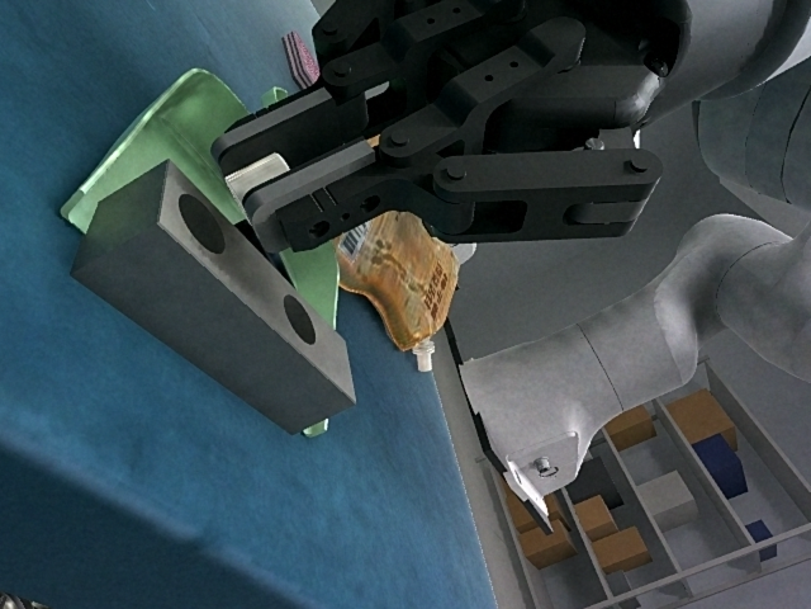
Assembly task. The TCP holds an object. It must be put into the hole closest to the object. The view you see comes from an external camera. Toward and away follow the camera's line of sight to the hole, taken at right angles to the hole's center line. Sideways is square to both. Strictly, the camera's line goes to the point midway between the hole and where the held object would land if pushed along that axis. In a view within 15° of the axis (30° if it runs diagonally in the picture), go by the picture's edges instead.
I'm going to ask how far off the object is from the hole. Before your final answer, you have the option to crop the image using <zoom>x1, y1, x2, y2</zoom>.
<zoom>160, 150, 310, 300</zoom>
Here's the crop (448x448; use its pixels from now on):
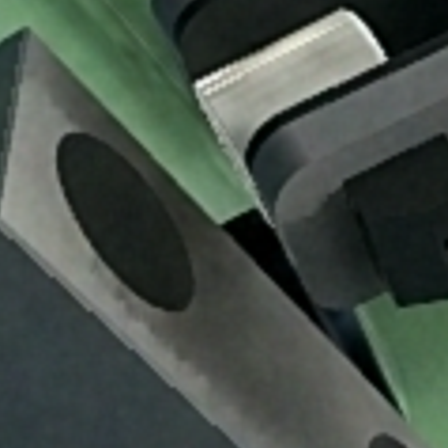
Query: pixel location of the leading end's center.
(236, 162)
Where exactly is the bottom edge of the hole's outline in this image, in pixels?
(186, 309)
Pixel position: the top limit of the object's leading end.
(192, 85)
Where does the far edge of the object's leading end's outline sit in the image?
(231, 162)
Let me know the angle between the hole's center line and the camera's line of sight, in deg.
66
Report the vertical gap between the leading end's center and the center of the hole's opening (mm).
12.3
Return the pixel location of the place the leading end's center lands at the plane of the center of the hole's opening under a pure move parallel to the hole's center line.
(131, 223)
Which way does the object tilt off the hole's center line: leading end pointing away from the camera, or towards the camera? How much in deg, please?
23 degrees towards
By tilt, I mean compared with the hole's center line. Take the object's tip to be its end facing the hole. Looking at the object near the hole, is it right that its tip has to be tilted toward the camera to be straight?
No
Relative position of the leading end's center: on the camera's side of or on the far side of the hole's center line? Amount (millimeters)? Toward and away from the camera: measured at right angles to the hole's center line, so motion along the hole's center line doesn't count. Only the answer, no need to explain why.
0.5 mm to the far side
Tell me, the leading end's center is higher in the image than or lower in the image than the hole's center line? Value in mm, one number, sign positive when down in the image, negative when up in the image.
0.3
